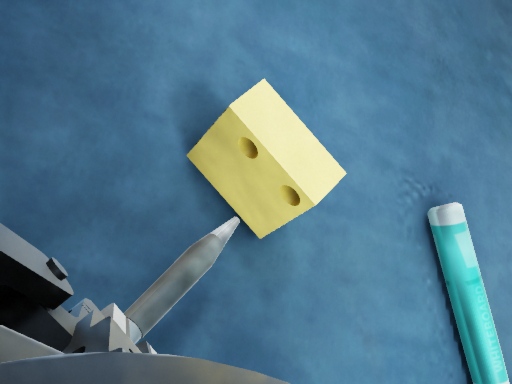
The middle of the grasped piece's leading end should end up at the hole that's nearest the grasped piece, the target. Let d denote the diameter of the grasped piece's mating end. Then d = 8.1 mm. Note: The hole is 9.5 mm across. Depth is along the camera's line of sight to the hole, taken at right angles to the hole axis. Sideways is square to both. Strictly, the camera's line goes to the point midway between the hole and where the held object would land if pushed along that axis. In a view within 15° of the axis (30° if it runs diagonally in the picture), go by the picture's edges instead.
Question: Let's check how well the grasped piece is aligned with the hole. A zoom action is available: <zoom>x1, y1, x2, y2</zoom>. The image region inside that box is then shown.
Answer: <zoom>160, 110, 340, 290</zoom>
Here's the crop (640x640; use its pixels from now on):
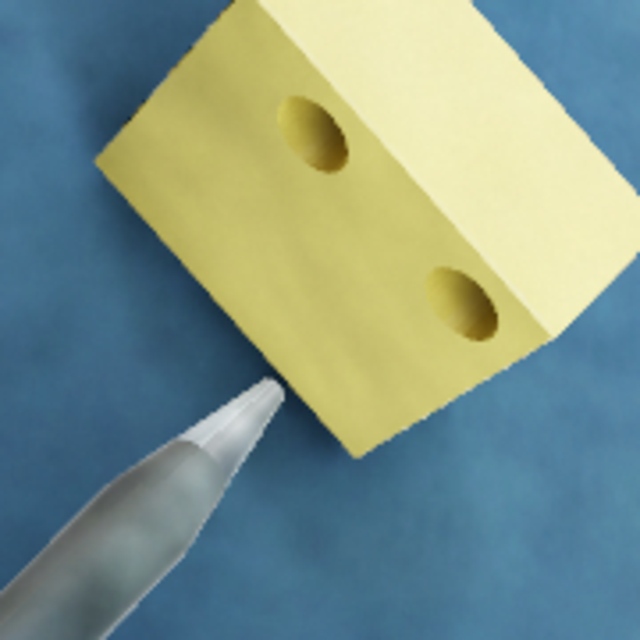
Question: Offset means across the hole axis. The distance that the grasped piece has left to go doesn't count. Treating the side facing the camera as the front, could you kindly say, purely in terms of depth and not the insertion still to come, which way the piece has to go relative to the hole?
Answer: Toward the front
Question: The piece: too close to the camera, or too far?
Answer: Too far
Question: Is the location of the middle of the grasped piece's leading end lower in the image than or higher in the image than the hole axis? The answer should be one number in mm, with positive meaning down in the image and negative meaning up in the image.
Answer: -7.0
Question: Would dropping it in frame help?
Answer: Yes
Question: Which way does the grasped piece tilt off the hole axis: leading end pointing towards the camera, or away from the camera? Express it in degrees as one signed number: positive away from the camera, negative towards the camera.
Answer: 6
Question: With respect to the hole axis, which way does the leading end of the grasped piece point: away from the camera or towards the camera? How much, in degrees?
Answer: Away, 6°
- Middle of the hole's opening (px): x=461, y=304
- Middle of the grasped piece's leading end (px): x=272, y=390
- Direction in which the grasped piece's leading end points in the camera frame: [0.55, -0.55, 0.63]
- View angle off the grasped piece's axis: 54°
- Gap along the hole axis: 22.2 mm
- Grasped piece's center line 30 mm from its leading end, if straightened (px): x=66, y=584
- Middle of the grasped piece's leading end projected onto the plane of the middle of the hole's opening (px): x=405, y=265
